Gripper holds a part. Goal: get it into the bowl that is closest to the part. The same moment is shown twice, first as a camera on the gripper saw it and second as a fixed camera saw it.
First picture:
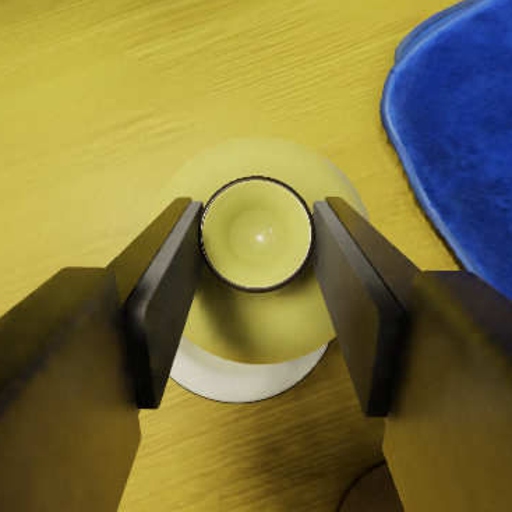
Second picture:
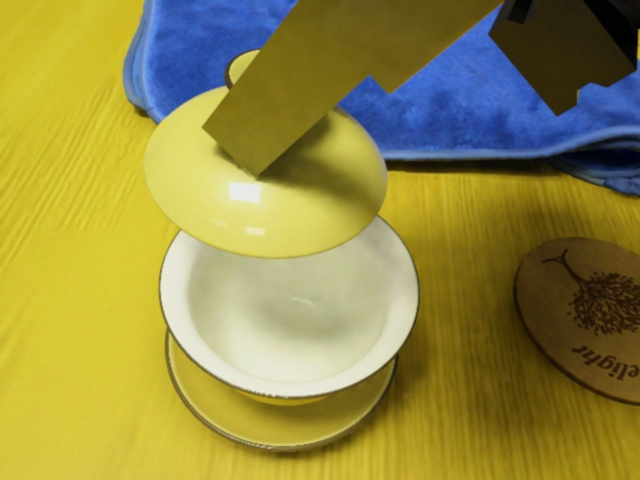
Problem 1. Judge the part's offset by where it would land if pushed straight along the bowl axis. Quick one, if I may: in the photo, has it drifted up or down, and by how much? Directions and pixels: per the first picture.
Up, 15 mm

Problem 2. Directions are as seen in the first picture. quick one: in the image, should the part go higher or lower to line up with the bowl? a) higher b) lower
b

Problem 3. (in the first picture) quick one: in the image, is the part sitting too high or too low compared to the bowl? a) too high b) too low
a

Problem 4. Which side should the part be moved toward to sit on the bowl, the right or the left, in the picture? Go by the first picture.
left

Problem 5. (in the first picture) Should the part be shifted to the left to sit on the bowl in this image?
Yes

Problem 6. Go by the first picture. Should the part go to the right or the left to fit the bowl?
It should go to the left.

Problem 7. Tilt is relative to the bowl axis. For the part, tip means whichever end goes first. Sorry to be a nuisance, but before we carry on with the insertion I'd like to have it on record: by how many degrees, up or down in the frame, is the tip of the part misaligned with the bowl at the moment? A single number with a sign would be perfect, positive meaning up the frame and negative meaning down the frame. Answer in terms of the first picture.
+3°

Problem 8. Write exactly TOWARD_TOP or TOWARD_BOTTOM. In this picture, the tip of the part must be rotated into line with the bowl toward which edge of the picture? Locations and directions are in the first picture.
TOWARD_BOTTOM

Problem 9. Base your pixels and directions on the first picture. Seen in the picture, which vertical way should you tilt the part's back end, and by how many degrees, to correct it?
Up, 3°
